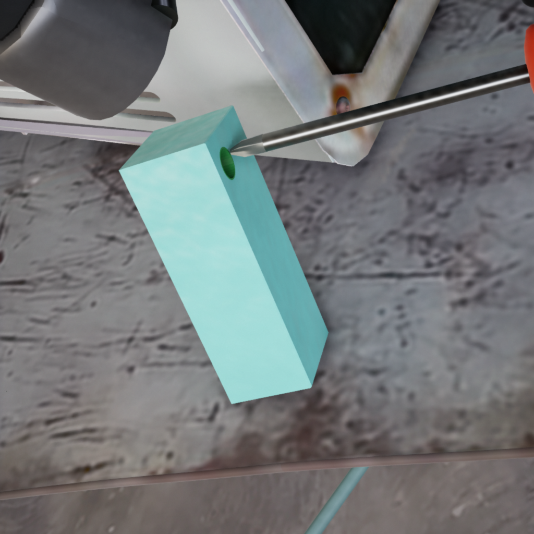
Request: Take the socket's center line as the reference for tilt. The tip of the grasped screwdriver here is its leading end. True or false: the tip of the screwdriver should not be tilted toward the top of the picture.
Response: True
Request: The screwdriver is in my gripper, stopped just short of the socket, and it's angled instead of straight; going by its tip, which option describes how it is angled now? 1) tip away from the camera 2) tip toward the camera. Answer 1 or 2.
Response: 2
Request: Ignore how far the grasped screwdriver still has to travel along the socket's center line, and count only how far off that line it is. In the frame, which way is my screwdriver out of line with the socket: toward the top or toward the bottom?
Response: top
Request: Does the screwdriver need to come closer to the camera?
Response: Yes.
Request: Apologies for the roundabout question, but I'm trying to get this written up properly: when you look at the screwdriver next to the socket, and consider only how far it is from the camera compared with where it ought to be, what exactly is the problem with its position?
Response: It's too far from the camera
